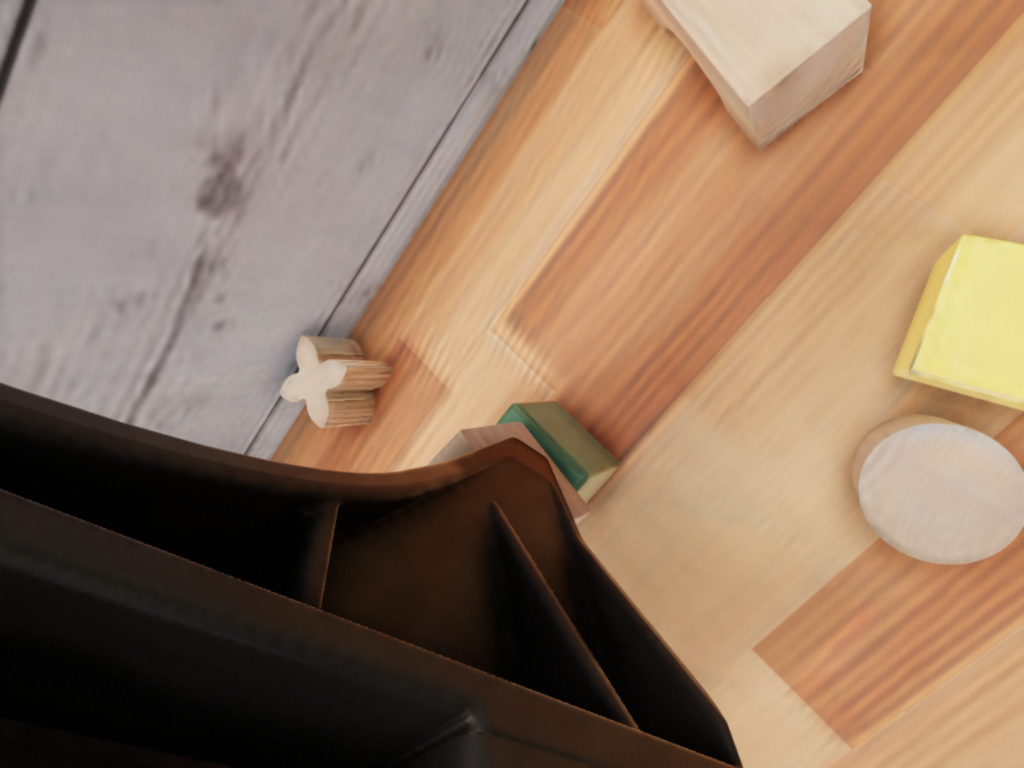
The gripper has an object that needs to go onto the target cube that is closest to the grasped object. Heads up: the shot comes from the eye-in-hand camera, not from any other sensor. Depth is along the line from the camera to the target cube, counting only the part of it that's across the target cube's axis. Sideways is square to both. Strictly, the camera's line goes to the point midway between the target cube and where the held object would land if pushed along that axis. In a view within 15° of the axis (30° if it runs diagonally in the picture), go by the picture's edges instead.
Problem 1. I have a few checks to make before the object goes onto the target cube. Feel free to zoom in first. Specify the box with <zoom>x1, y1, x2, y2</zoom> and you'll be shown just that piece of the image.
<zoom>310, 320, 680, 690</zoom>
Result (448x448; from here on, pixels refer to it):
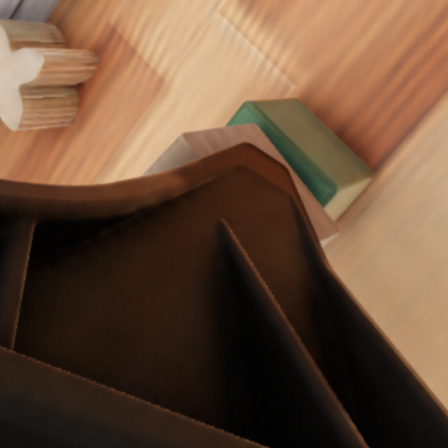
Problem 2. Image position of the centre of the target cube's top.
[252, 188]
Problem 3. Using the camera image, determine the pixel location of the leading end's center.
[251, 217]
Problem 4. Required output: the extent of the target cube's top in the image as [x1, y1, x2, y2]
[175, 97, 338, 280]
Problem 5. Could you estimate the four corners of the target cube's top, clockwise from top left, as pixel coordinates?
[244, 97], [338, 190], [259, 280], [175, 186]
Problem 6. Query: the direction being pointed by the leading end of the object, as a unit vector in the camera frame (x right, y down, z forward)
[0.48, -0.01, 0.88]
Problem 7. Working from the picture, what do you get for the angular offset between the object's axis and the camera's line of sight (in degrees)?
30
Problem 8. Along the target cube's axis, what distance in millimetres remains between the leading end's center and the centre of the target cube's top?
5.6 mm
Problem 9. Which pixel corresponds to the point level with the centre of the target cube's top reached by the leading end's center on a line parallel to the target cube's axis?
[263, 212]
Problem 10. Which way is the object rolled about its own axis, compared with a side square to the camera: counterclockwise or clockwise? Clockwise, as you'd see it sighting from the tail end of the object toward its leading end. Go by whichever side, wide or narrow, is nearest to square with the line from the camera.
Counterclockwise
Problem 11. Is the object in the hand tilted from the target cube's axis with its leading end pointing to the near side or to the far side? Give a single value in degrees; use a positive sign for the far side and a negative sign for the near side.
-1
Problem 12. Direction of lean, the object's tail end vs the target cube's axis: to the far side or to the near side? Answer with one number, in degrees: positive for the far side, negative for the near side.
1
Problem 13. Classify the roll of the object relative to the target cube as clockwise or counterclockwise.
Clockwise
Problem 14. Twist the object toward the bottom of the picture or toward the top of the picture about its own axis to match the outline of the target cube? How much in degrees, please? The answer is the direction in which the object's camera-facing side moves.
6° up
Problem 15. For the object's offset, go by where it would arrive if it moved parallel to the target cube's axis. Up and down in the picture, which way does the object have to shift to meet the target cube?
Up
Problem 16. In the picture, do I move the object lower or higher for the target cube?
Move it higher in the picture.
